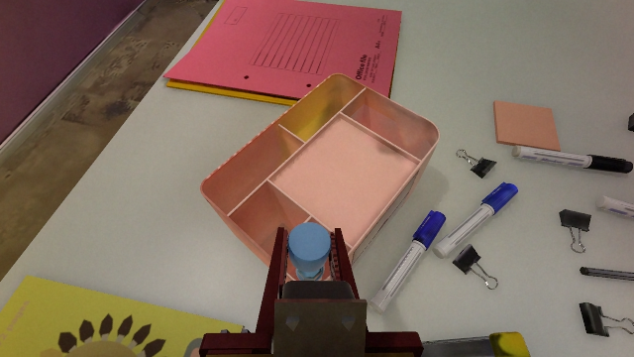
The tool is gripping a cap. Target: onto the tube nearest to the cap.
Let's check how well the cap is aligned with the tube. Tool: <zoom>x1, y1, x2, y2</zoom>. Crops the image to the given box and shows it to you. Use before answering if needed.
<zoom>270, 200, 370, 300</zoom>
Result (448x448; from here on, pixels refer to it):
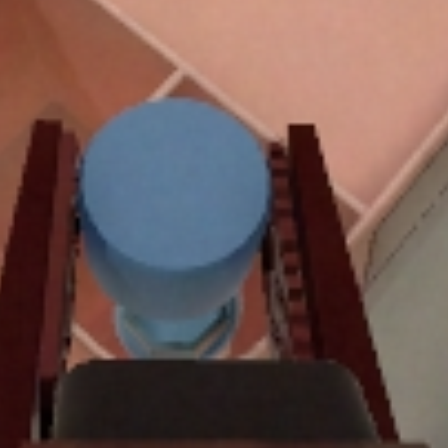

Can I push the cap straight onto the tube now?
Not yet. Swing the cap's top 5° left and 9° toward the bottom of the picture, pivoting on its lower end. Shift the cap 0.13 cm left and 0.25 cm toward the top of the picture. Then guide it straight on.
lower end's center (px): [169, 242]
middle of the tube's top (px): [175, 294]
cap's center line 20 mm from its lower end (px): [175, 182]
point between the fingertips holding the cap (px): [172, 185]
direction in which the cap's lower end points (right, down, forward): [-0.07, 0.63, 0.77]

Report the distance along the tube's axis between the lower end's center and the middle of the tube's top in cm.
Hard to tell from nearly end-on: about 3.00 to 5.50 cm. A side view would help.
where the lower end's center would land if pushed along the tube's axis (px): [182, 308]
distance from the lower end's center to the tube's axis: 0.28 cm
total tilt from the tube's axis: 10°
